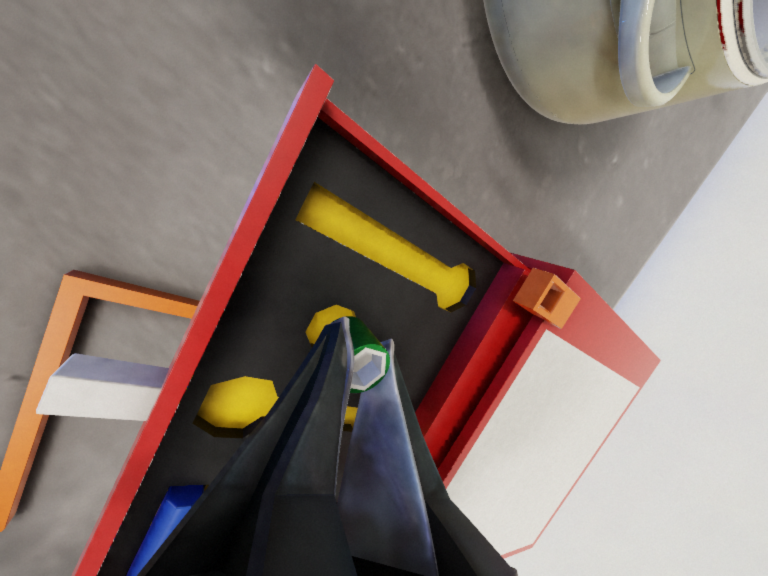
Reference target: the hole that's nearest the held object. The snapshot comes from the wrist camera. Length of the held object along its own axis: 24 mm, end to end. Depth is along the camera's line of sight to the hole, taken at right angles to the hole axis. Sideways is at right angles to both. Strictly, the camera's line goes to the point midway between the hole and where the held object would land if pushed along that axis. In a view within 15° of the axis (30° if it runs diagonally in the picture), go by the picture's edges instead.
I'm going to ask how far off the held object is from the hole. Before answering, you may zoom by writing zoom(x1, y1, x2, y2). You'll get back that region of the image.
zoom(290, 290, 390, 390)
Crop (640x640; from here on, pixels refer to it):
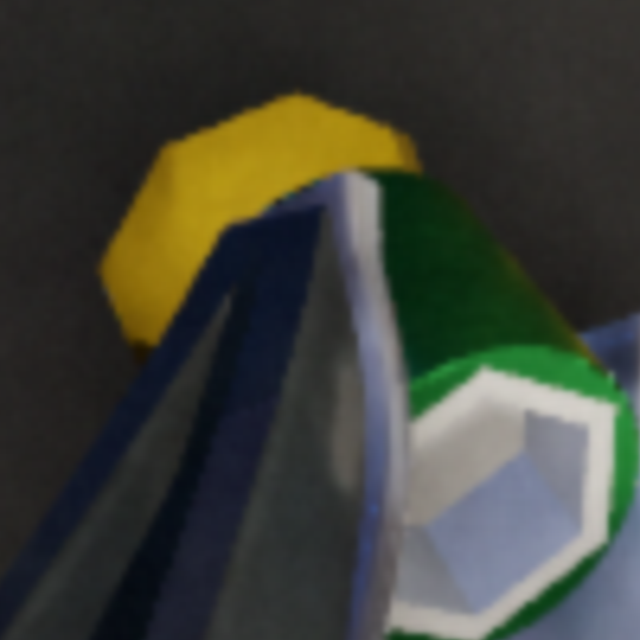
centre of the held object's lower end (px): (348, 304)
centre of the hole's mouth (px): (278, 255)
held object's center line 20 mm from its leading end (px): (455, 470)
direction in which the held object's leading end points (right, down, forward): [-0.45, -0.36, 0.82]
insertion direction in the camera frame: [-0.44, -0.33, 0.83]
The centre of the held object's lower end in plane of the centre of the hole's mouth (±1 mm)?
no
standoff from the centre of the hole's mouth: 8.1 mm
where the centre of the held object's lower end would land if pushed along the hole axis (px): (314, 252)
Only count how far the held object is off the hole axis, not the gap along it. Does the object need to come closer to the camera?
Yes.
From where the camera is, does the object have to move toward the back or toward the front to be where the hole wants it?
front
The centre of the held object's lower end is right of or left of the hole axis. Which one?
right
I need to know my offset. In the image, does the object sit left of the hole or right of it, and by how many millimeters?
Right of it, 2.4 mm
